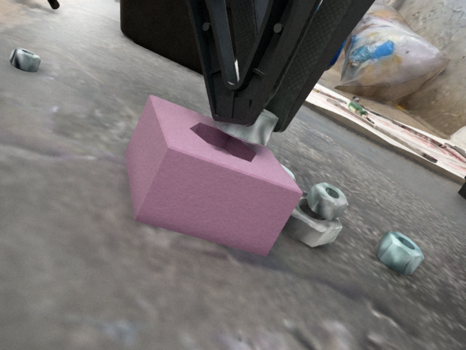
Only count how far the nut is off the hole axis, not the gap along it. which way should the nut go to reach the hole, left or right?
left
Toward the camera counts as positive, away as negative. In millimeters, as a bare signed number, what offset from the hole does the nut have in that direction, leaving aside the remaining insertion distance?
-7
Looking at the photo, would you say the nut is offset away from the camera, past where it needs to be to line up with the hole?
Yes
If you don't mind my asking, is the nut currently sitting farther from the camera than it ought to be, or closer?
farther
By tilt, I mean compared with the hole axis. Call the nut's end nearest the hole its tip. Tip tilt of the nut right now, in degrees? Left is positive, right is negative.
-5°
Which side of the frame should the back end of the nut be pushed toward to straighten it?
Right
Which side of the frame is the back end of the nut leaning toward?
Left
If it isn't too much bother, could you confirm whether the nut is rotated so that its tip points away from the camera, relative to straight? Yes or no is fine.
No
